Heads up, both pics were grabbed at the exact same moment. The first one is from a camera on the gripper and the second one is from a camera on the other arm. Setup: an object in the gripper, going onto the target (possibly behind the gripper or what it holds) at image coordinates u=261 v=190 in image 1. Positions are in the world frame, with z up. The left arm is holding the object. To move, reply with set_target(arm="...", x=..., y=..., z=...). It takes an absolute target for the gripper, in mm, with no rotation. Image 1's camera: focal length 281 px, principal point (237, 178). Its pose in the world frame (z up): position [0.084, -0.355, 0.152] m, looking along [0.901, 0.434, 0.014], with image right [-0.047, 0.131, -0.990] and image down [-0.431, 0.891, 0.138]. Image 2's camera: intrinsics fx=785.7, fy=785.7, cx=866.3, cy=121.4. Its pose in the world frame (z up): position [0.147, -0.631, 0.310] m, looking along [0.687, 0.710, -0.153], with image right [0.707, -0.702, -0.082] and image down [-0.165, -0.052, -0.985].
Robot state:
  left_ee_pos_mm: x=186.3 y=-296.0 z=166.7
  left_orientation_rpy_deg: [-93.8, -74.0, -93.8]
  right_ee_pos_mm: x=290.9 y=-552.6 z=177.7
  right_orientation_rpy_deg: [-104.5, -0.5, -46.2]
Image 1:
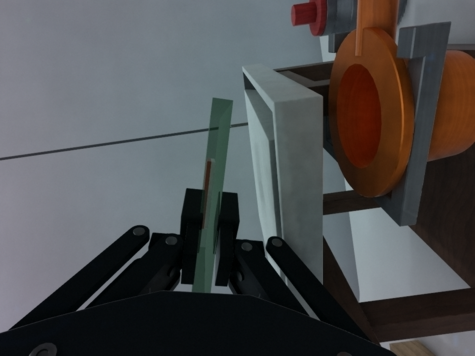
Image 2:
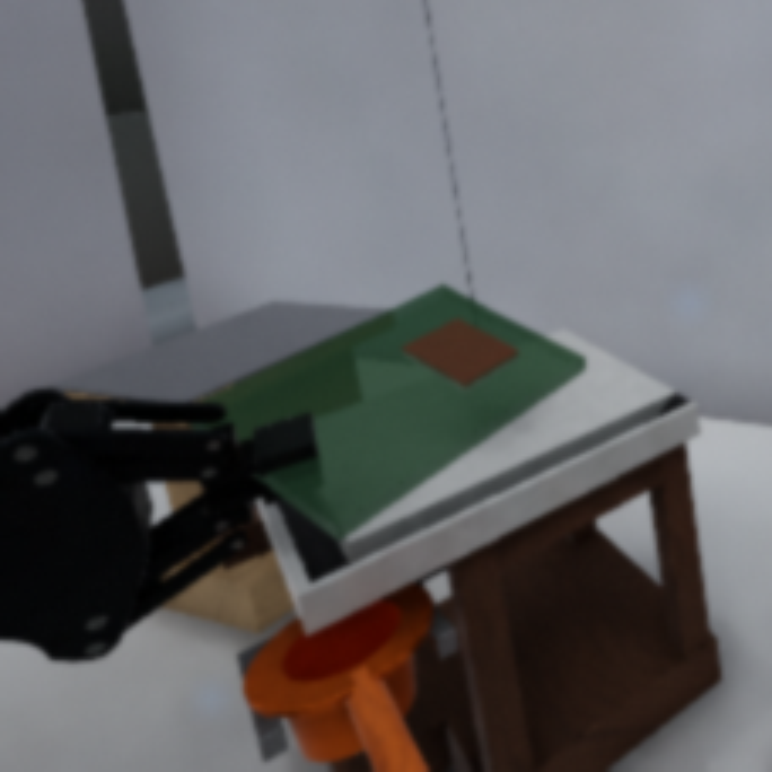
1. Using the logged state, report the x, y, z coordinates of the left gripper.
x=186.3 y=-296.0 z=166.7

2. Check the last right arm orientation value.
[-104.5, -0.5, -46.2]

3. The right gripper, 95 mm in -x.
set_target(arm="right", x=195.9, y=-552.6, z=177.7)
